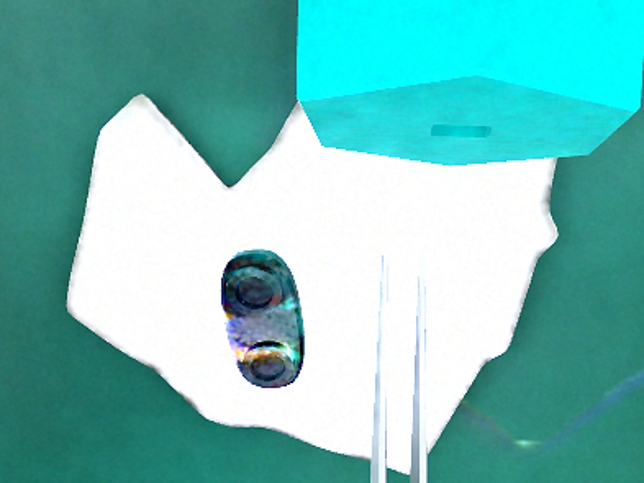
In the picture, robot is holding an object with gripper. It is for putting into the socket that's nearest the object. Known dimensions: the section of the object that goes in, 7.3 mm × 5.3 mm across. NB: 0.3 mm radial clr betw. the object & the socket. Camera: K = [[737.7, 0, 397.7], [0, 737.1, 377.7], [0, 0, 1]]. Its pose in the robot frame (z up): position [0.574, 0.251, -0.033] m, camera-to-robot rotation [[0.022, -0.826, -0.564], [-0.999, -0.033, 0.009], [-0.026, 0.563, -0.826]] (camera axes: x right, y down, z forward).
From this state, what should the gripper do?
Twist the object 14° counterclockwise, as seen from its rear end. Shift the object 7.1 mm right. Then push it straight in.
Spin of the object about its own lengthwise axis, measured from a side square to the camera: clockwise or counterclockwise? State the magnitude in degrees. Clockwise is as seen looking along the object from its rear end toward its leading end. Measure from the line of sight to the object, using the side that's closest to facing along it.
clockwise, 13°
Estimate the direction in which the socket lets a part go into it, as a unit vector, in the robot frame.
[0.87, 0.00, -0.49]
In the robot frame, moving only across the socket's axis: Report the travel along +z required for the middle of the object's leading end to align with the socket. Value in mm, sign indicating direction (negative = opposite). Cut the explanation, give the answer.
0.5
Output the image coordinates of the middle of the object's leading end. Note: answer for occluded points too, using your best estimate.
[403, 255]
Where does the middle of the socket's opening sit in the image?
[460, 131]
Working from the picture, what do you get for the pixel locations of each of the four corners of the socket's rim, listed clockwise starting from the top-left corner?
[431, 124], [493, 126], [488, 137], [430, 136]
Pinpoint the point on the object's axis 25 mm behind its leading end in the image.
[399, 437]
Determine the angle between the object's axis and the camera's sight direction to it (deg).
85°
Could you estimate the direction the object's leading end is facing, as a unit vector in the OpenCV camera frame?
[0.02, -1.00, -0.07]
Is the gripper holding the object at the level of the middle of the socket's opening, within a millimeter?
no
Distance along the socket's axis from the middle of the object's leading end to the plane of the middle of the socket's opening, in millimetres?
16.6 mm
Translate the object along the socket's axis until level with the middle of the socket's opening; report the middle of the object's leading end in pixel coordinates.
[407, 130]
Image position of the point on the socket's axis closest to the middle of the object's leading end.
[455, 256]
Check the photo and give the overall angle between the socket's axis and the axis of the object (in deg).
1°
